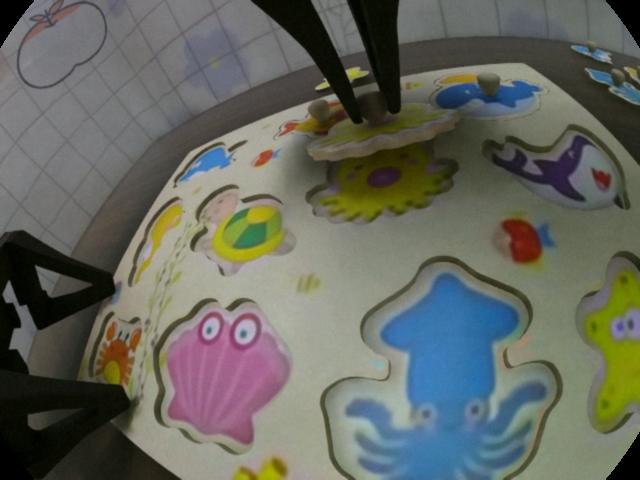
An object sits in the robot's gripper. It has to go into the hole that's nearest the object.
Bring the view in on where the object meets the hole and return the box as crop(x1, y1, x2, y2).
crop(260, 60, 520, 320)
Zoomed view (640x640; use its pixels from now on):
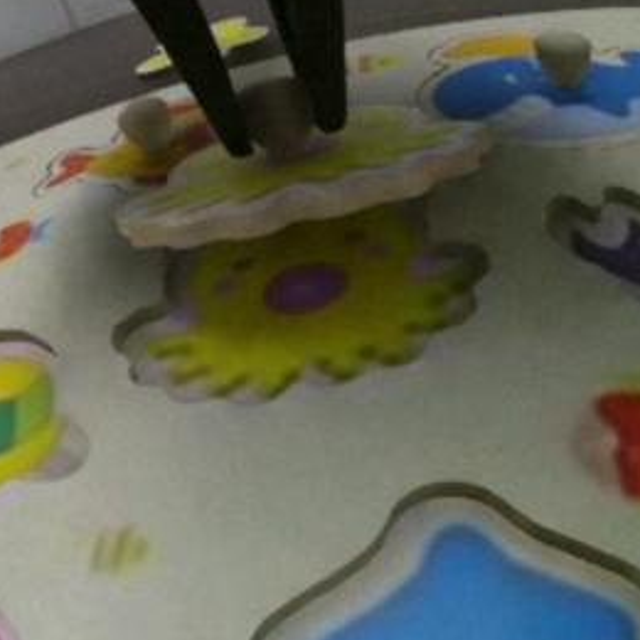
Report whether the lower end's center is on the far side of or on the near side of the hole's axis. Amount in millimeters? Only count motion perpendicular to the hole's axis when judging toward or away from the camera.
10.6 mm to the far side
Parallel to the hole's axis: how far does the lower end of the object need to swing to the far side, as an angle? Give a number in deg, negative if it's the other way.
14
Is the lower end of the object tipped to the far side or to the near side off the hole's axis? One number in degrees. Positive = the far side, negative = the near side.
-14
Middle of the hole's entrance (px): (292, 270)
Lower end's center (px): (300, 171)
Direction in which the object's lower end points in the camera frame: [0.35, 0.76, 0.55]
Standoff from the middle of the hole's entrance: 11.3 mm
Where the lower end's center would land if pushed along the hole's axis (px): (315, 227)
